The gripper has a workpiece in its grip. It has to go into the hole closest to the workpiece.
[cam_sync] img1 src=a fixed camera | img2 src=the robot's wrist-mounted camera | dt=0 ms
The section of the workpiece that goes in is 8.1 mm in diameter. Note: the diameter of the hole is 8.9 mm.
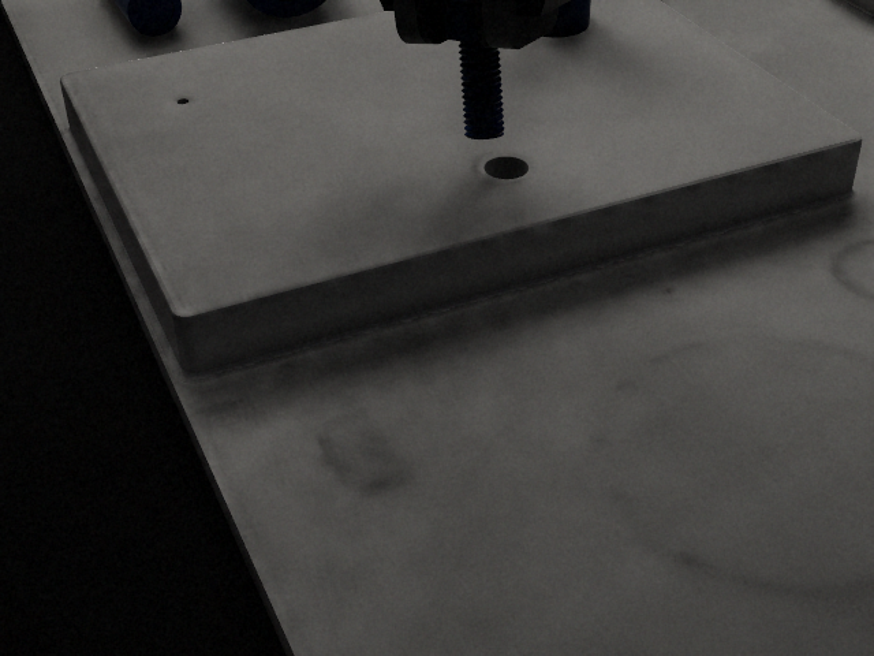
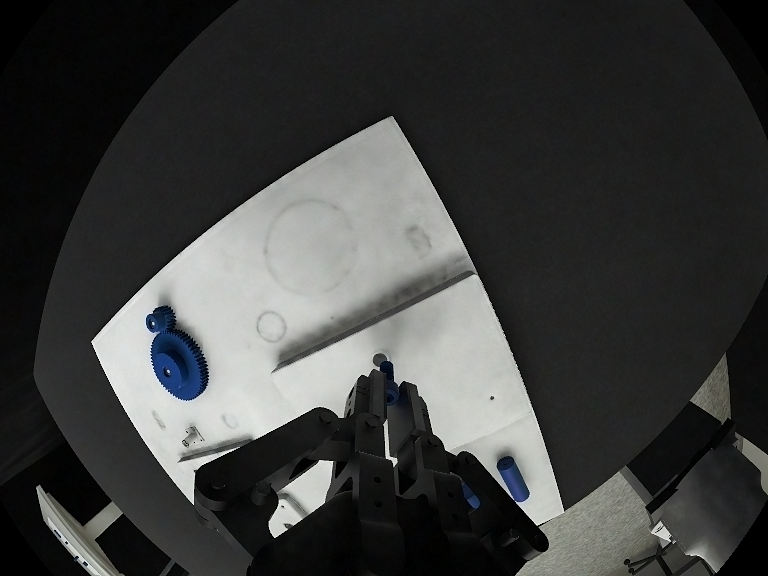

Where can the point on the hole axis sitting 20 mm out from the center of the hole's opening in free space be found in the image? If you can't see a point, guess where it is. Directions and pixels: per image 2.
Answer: x=376, y=373

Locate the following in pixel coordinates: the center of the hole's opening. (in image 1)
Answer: x=506, y=167

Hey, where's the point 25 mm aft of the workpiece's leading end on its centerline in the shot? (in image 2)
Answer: x=386, y=394

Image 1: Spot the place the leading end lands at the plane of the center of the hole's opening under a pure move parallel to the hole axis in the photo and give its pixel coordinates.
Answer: x=484, y=165

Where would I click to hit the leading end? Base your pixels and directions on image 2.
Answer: x=386, y=365

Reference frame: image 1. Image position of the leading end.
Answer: x=484, y=135

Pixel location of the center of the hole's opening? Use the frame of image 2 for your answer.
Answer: x=379, y=360

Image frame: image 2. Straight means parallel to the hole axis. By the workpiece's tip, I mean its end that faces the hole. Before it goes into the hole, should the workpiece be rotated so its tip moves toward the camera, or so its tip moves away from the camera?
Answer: It should be rotated so its tip moves away from the camera.

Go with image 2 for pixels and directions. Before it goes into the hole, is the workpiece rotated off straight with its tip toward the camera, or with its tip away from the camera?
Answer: It's rotated with its tip toward the camera.

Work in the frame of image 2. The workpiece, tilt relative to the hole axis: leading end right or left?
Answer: left

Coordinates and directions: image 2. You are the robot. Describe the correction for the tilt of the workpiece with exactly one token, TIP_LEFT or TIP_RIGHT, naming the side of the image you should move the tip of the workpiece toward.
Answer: TIP_RIGHT

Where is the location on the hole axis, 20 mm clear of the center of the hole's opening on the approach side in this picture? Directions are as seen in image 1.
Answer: x=508, y=78

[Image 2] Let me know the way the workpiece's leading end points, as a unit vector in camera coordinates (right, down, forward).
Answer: [0.00, -0.39, 0.92]

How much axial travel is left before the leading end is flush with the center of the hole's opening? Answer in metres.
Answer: 0.007 m

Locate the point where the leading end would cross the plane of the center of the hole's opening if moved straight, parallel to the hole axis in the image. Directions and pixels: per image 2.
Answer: x=387, y=361

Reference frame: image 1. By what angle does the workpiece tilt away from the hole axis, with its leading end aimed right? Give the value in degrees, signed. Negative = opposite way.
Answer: +4

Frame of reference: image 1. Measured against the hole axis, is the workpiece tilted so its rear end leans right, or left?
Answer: left
